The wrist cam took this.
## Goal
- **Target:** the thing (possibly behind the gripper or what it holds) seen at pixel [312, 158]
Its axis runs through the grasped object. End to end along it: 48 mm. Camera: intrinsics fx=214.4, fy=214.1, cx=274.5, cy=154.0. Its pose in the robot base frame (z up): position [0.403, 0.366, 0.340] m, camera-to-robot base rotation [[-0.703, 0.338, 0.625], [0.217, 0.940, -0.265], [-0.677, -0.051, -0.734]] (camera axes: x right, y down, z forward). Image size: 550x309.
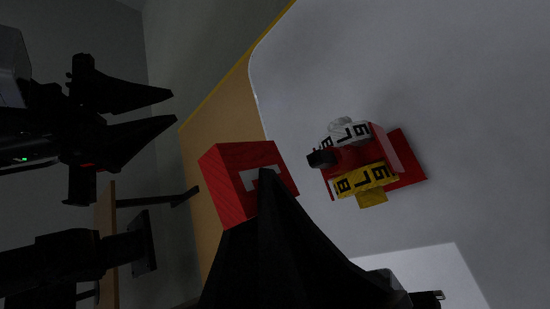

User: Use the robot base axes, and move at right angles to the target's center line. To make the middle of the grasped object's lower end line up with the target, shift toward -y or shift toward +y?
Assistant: -y
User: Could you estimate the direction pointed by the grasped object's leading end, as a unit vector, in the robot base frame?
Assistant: [0.05, -0.16, -0.99]
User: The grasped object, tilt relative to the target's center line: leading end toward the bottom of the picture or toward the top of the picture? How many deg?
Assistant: 8° up
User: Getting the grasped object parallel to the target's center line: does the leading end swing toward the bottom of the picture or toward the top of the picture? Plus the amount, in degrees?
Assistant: 8° down
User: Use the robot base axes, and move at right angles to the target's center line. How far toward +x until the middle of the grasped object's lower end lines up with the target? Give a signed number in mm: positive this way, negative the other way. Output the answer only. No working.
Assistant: -8
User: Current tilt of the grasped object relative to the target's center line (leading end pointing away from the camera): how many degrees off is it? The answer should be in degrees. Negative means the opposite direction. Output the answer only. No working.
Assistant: 6
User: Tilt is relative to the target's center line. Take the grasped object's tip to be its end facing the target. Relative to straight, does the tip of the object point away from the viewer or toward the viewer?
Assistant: away
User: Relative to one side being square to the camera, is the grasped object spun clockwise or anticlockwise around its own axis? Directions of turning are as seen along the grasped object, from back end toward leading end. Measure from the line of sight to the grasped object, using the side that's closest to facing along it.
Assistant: Anticlockwise
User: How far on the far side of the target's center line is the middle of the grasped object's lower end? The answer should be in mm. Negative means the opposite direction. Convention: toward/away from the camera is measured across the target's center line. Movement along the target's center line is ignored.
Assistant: 5
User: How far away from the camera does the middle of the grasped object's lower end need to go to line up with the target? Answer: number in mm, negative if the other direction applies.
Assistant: -5
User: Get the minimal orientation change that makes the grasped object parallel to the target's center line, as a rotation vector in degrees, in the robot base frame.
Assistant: [9, 3, 0]
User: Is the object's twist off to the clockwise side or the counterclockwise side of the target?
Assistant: counterclockwise
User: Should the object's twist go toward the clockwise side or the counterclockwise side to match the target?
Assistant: clockwise
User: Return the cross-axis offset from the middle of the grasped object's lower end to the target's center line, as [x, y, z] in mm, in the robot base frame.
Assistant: [-8.0, -8.8, 0.0]
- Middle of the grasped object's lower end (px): [276, 172]
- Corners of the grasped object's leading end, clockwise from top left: [255, 153], [273, 140], [300, 194], [279, 205]
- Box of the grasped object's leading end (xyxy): [255, 140, 300, 205]
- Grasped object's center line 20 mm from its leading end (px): [257, 177]
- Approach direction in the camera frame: [0.68, 0.05, 0.73]
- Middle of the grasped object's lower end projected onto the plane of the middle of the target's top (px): [306, 172]
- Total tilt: 10°
